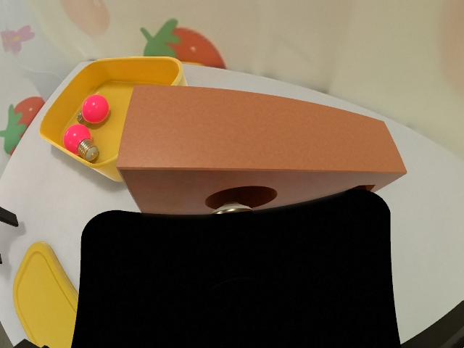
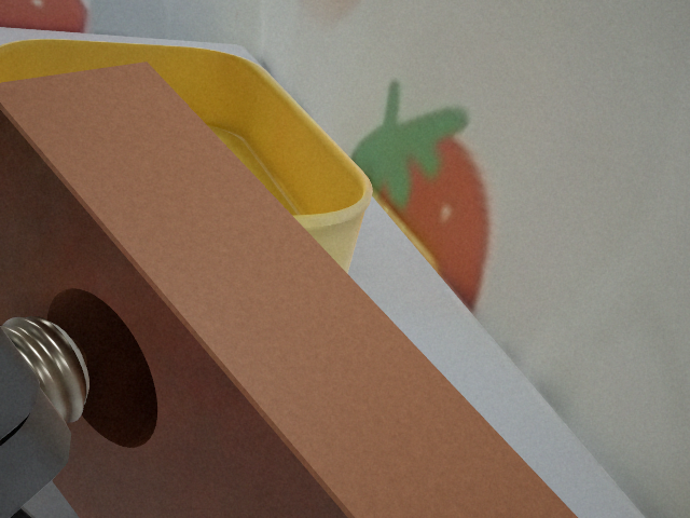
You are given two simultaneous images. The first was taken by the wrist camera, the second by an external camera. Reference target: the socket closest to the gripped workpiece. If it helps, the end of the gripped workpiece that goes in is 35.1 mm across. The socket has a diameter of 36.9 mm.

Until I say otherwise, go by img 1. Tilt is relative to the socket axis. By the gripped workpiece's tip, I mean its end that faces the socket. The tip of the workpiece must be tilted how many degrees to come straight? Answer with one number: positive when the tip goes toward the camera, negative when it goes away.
-3°

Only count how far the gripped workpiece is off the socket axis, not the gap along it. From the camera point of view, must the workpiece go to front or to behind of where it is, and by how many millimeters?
To behind, 1.8 mm

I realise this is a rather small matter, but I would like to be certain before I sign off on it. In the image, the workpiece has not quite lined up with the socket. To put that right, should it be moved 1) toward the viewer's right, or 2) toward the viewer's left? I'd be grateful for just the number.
1
